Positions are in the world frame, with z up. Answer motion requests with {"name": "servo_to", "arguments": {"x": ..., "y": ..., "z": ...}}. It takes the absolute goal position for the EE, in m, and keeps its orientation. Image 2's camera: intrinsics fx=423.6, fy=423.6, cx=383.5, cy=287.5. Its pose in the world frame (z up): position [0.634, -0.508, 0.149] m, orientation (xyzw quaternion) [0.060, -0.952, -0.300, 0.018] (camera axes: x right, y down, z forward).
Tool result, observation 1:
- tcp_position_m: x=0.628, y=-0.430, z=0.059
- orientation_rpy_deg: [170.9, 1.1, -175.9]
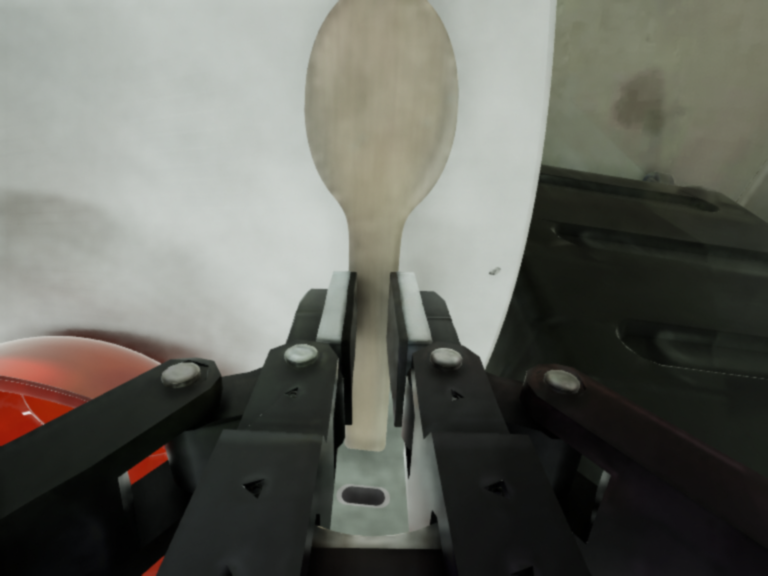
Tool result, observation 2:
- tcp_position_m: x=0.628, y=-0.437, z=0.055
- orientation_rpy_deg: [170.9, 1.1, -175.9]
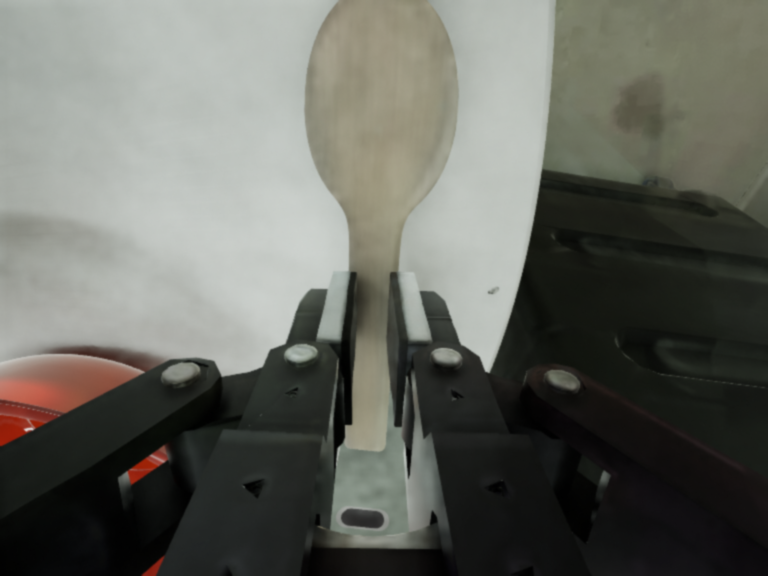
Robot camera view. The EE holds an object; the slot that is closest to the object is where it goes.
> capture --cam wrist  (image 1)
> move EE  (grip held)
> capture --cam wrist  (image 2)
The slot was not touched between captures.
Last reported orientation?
[170.9, 1.1, -175.9]
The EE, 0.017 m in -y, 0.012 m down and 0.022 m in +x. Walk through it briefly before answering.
Now at x=0.628, y=-0.437, z=0.055
Move by x=0.022, y=-0.017, z=-0.012
x: 0.628 + 0.022 = 0.650
y: -0.437 - 0.017 = -0.454
z: 0.055 - 0.012 = 0.043
Answer: {"name": "servo_to", "arguments": {"x": 0.650, "y": -0.454, "z": 0.043}}
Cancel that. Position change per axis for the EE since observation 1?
x=0.000, y=-0.007, z=-0.004
